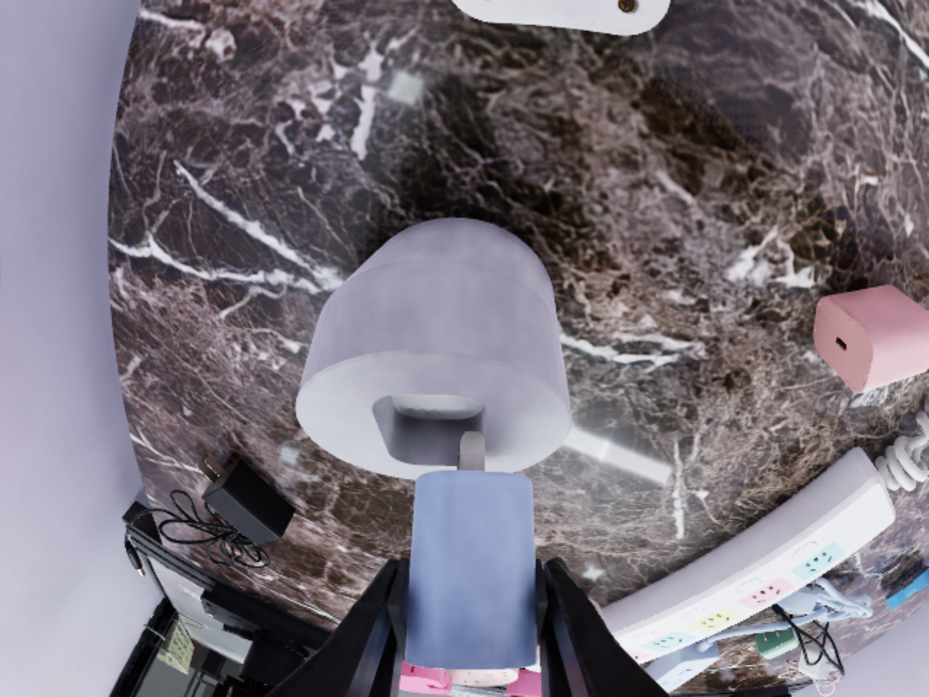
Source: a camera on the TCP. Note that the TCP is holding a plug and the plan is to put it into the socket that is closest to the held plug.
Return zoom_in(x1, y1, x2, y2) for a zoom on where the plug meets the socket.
zoom_in(250, 227, 720, 697)
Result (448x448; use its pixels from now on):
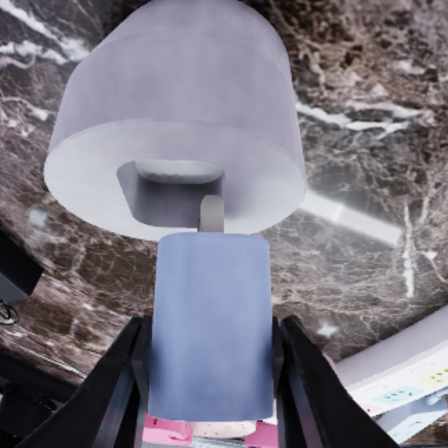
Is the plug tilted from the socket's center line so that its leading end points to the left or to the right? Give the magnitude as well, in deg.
Right, 1°
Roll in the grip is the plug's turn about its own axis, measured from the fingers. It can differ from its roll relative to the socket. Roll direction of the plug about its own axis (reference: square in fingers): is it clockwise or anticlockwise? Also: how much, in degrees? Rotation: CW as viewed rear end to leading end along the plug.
Clockwise, 5°
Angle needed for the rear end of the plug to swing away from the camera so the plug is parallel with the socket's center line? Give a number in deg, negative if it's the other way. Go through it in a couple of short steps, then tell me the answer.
If it were straight, the plug would be seen about 65° from end-on
It's seen about 66° from end-on
Its rear end leans 66 - 65 = 1° further from the camera, so its leading end points nearer to the camera
=> -1
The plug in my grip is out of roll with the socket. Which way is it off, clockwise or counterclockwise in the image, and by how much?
Clockwise, by 5°.
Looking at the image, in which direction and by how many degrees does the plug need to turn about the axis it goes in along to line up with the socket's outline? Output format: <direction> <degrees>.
counterclockwise 5
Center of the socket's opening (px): (174, 199)
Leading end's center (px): (210, 205)
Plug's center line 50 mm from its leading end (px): (206, 382)
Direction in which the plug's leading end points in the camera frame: [0.02, -0.80, 0.59]
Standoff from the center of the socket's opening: 1.5 mm
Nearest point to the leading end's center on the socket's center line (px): (173, 204)
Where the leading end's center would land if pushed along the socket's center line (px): (210, 200)
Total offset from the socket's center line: 10.5 mm
